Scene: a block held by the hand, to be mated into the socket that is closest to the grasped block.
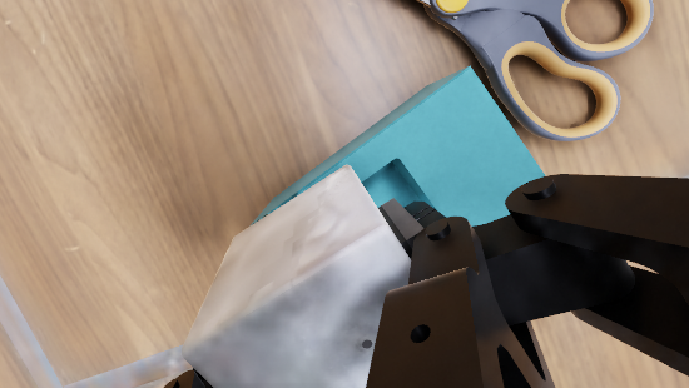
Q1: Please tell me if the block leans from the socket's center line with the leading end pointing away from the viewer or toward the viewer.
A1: toward

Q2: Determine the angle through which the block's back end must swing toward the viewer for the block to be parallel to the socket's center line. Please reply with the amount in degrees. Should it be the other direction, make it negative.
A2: 8

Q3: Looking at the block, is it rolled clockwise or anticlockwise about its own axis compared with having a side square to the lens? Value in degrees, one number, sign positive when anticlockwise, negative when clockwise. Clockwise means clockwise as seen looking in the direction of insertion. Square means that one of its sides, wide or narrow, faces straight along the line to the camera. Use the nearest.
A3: 25

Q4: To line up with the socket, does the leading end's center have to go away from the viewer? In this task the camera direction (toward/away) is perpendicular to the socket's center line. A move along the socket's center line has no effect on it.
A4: yes

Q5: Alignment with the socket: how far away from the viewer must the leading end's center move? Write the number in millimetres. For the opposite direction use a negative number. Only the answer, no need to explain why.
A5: 6.2

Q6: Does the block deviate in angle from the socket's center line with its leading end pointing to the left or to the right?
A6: left

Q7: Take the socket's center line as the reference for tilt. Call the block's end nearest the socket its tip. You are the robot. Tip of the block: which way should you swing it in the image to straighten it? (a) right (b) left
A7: a

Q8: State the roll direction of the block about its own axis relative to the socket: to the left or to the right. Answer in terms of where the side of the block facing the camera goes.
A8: right

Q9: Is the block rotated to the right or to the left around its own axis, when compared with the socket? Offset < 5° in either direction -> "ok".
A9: ok

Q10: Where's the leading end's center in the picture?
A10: (326, 251)

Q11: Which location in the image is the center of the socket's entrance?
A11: (381, 250)

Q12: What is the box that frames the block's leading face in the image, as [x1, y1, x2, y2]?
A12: [232, 162, 415, 328]

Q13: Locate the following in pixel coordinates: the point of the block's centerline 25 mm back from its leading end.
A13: (332, 292)

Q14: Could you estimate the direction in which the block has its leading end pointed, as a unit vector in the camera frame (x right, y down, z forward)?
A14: [-0.06, -0.24, 0.97]

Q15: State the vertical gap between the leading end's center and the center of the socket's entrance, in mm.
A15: 6.5

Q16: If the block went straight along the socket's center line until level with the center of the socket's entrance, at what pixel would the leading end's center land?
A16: (326, 245)

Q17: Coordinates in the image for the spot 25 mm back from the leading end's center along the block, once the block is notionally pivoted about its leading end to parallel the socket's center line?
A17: (325, 283)
